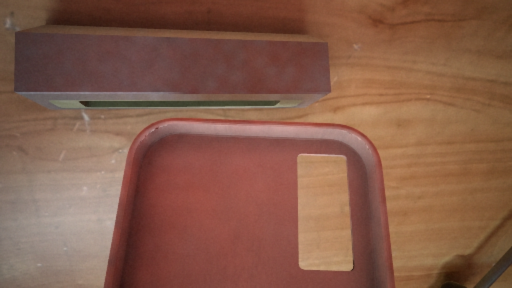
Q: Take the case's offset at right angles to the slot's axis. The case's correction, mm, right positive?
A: -24.3 mm
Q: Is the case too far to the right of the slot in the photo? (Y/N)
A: Y
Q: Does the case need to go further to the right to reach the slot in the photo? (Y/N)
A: N
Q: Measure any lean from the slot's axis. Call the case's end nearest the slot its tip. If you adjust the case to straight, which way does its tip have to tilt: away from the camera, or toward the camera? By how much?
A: Toward the camera, 16 degrees
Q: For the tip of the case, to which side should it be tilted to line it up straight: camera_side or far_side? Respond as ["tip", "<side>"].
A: ["tip", "camera_side"]
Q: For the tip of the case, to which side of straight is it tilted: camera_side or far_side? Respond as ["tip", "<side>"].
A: ["tip", "far_side"]
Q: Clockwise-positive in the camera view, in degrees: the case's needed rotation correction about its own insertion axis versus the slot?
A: 10°
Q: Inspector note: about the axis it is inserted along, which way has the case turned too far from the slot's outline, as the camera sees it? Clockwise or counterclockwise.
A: counterclockwise
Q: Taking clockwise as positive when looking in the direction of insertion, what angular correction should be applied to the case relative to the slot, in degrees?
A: 10°
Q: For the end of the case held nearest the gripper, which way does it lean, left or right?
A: left
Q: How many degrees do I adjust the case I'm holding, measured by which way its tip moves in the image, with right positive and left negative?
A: -6°
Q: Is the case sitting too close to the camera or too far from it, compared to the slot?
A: Too close
